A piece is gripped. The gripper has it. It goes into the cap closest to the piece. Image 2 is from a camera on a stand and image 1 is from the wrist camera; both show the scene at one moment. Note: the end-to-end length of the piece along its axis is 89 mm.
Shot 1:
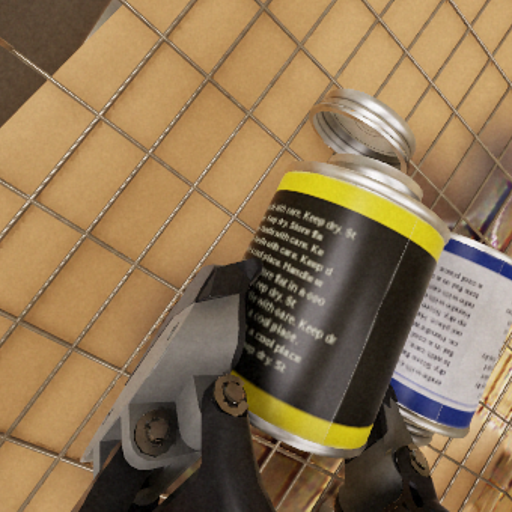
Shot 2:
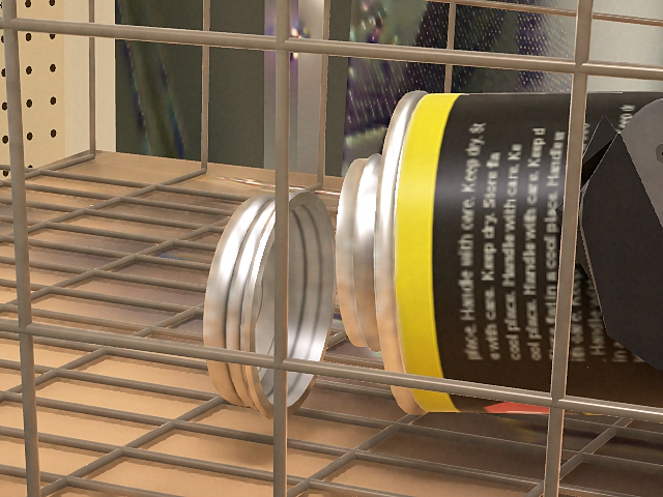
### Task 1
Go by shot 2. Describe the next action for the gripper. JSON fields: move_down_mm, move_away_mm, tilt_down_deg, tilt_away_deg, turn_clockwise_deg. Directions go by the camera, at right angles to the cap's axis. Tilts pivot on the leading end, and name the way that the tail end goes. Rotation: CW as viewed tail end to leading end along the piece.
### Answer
{"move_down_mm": 12.9, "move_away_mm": -7.9, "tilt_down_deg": 7, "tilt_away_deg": -5, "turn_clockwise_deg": 0}
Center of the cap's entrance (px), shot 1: (355, 145)
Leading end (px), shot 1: (374, 179)
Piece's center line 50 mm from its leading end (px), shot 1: (322, 294)
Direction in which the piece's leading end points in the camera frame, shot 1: [0.43, -0.89, 0.16]
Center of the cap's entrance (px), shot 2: (295, 305)
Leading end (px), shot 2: (359, 252)
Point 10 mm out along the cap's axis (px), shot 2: (340, 311)
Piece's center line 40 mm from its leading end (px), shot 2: (545, 253)
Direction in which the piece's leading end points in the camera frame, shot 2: [-0.97, 0.00, 0.26]
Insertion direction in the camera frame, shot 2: [-0.93, -0.12, 0.35]
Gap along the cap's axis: 9.7 mm
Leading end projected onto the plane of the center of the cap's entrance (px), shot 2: (316, 247)
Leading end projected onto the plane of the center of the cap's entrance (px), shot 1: (386, 160)
